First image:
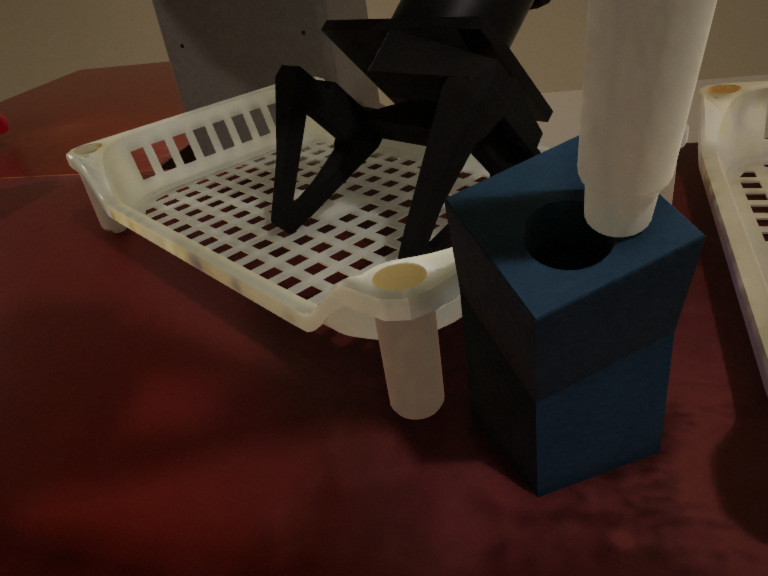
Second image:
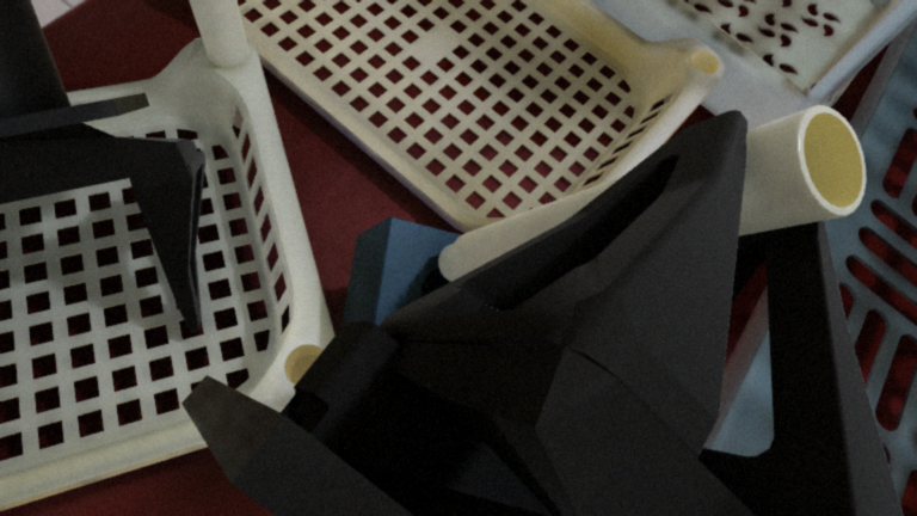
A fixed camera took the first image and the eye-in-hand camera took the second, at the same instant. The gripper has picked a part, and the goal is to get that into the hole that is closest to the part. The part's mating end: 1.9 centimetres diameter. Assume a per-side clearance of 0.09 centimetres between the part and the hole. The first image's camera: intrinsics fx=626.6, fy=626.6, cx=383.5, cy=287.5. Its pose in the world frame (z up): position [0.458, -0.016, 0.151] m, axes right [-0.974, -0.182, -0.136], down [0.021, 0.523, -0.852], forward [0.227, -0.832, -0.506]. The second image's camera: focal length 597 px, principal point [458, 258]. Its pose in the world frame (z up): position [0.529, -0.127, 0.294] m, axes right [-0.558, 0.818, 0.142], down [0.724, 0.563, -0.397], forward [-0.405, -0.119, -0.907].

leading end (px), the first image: [617, 212]
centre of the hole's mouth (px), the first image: [568, 233]
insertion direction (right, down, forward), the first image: [0.20, 0.57, 0.79]
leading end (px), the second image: [455, 263]
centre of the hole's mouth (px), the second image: [446, 293]
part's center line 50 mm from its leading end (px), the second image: [530, 242]
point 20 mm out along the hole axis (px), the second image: [471, 288]
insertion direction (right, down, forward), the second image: [-0.46, 0.14, 0.88]
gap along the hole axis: 1.3 mm
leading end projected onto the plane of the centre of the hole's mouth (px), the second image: [454, 263]
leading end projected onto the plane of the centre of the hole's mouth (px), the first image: [617, 215]

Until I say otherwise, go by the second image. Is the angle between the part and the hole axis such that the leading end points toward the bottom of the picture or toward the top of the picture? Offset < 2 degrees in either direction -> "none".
none

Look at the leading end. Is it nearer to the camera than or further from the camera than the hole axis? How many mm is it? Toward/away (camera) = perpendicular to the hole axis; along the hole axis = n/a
further, 6.2 mm

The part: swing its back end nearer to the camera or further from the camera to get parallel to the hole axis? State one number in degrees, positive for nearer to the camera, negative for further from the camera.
1

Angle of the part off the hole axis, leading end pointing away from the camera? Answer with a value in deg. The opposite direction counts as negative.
-1

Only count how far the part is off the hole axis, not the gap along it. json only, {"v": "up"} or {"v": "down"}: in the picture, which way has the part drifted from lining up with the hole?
{"v": "up"}

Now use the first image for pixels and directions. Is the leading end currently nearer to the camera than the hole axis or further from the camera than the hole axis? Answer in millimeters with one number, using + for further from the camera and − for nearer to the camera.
6.3

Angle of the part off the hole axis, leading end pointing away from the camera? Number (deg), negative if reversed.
1
